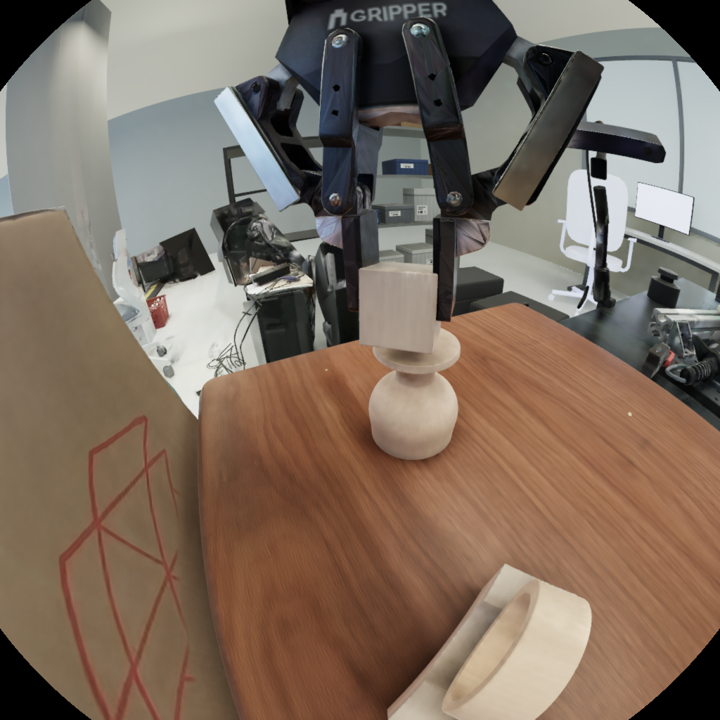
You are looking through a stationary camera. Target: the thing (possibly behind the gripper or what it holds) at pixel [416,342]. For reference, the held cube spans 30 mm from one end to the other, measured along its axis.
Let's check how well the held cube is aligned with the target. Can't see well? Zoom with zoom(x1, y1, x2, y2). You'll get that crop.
zoom(250, 180, 490, 420)
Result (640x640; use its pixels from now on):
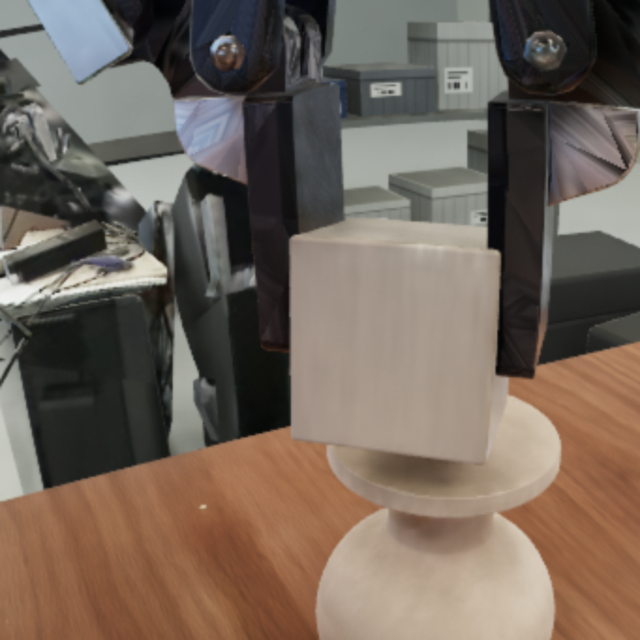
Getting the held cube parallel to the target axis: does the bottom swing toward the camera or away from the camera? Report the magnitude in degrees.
9° away
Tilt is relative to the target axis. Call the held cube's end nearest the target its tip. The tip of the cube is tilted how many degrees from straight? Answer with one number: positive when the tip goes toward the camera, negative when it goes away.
+9°
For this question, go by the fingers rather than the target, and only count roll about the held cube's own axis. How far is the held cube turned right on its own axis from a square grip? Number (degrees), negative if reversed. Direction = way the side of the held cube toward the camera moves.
0
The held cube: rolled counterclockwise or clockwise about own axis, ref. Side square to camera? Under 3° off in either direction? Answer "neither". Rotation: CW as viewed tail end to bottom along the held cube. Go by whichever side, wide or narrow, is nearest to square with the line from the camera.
Clockwise
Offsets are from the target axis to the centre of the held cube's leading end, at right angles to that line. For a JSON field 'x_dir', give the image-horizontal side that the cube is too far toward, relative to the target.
left
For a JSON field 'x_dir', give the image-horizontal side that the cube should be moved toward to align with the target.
right
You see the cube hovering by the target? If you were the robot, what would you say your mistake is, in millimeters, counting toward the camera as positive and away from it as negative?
+13 mm
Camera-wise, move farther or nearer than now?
Farther
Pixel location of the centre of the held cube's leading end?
(407, 421)
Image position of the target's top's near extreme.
(445, 498)
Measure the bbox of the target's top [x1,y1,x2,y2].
[328, 381, 560, 497]
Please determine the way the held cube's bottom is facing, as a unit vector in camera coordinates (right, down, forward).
[-0.01, 0.91, 0.41]
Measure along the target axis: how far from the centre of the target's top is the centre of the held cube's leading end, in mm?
9 mm
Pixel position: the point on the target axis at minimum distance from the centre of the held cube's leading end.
(446, 386)
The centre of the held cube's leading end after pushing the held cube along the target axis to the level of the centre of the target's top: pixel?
(406, 470)
